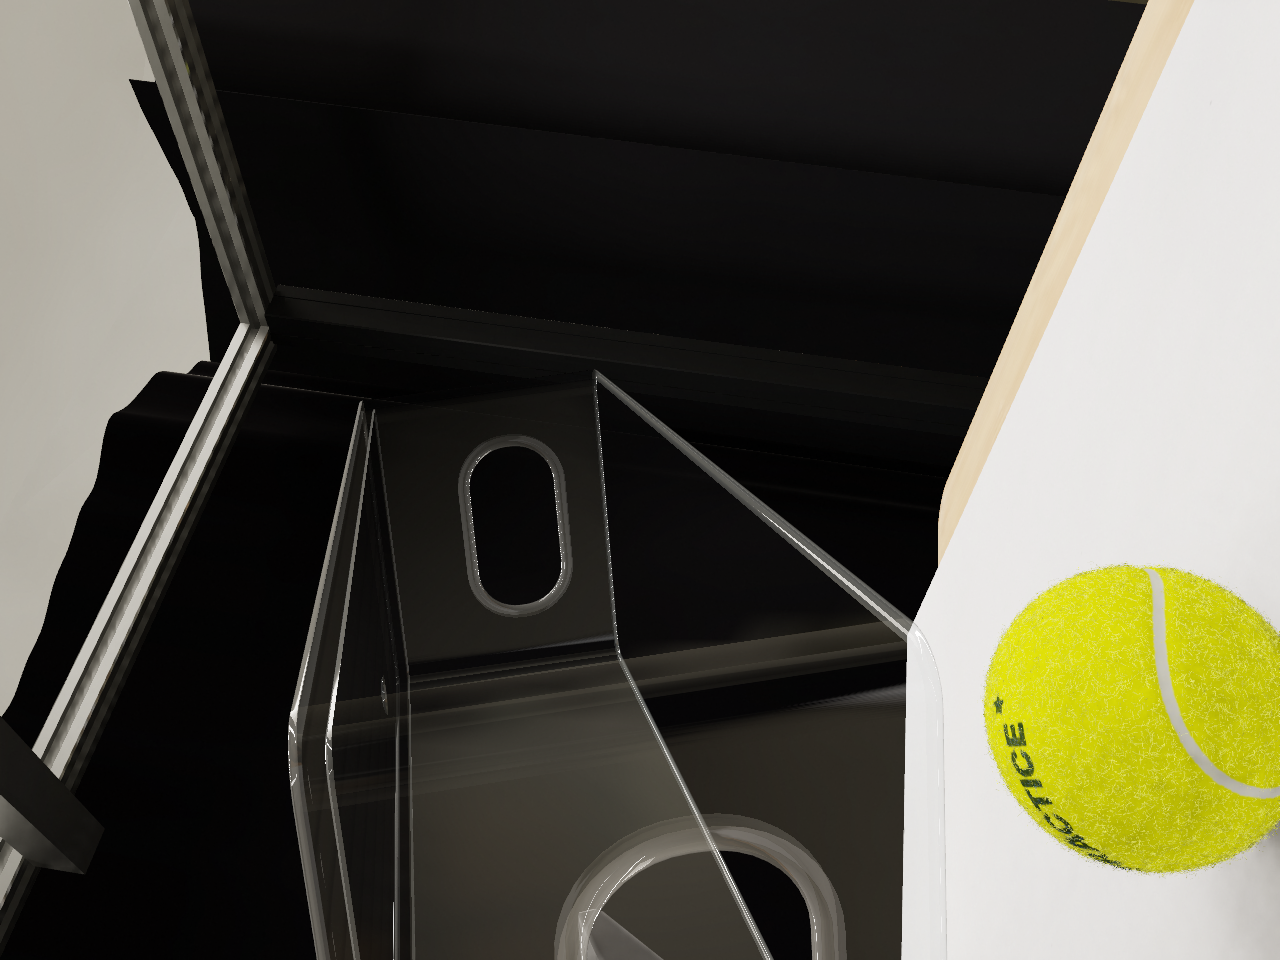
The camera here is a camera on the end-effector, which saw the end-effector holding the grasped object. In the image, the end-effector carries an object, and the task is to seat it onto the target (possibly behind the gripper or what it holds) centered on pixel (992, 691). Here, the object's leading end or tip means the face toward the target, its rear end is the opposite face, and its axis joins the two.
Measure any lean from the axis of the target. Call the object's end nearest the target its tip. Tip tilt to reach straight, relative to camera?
11.5° toward the camera.

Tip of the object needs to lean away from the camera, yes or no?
No

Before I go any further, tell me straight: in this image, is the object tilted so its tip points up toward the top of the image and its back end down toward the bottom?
Yes

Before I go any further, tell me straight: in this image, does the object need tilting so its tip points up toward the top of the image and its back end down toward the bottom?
No

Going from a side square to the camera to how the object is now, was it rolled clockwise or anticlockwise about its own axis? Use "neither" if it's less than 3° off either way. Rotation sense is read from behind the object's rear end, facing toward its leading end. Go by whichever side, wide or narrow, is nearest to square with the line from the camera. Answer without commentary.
Clockwise

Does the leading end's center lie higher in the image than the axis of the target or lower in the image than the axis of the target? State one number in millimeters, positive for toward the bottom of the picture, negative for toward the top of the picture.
0.4
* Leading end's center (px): [700, 649]
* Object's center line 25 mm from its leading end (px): [590, 665]
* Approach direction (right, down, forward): [0.99, 0.14, -0.06]
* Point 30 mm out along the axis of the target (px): [857, 671]
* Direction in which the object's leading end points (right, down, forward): [0.98, -0.12, 0.17]
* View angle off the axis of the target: 75.7°
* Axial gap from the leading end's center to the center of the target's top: 65.3 mm
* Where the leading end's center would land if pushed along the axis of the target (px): [991, 693]
